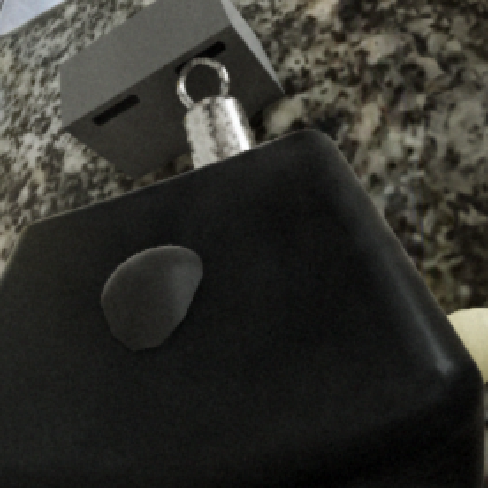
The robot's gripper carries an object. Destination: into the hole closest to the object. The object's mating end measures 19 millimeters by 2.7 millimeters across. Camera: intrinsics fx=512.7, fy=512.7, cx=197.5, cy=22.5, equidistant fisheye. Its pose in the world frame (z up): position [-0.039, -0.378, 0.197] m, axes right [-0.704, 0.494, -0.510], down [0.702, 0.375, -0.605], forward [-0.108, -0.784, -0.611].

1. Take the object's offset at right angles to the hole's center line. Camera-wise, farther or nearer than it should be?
Nearer
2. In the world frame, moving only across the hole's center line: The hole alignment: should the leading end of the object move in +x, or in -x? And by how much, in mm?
1 mm -x
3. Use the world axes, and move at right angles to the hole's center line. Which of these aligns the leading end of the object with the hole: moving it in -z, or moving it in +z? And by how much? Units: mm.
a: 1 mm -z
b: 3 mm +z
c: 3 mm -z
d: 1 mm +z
c
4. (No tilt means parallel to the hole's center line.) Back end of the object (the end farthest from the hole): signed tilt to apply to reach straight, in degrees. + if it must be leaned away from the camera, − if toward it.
-6°
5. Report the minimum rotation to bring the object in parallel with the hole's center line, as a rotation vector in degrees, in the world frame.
[5, -2, 2]
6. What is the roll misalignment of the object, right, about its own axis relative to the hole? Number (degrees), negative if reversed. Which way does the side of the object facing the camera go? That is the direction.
13
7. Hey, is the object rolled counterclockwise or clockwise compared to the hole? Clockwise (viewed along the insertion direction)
clockwise
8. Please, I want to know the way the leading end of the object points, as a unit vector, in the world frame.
[-0.38, -0.92, 0.09]
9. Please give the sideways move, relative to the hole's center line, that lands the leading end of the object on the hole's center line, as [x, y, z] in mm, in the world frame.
[-1.0, 0.4, -2.8]
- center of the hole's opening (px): [199, 59]
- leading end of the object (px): [194, 58]
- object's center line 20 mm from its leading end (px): [207, 100]
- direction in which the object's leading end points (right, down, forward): [-0.23, -0.67, 0.71]
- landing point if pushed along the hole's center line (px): [193, 56]
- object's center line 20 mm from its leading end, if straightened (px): [207, 96]
